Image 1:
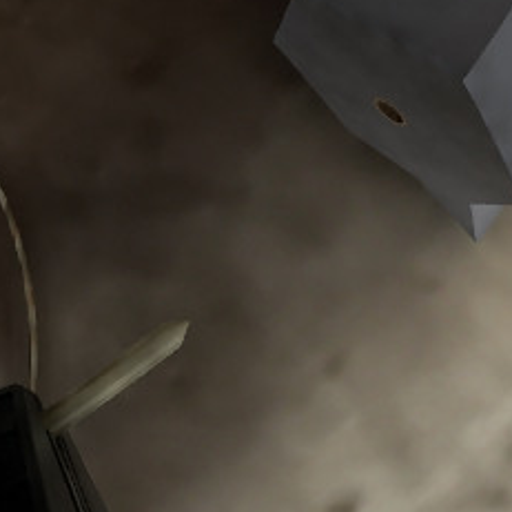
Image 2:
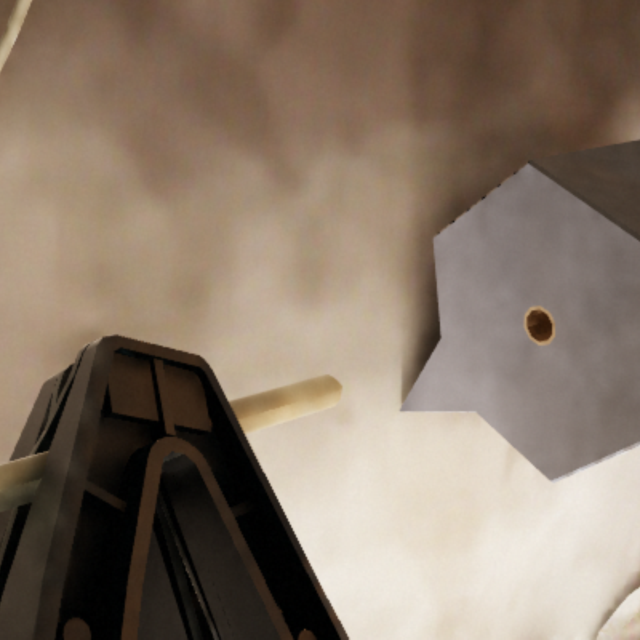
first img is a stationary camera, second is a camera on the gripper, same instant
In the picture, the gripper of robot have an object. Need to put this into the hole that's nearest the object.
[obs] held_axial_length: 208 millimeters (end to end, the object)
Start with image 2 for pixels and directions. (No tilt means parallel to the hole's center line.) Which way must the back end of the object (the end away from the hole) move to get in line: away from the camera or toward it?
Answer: Away from the camera
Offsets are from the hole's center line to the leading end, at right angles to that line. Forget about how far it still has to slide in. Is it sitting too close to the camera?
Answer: Yes
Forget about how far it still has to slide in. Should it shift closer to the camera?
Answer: No
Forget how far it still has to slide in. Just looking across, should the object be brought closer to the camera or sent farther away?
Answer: farther away
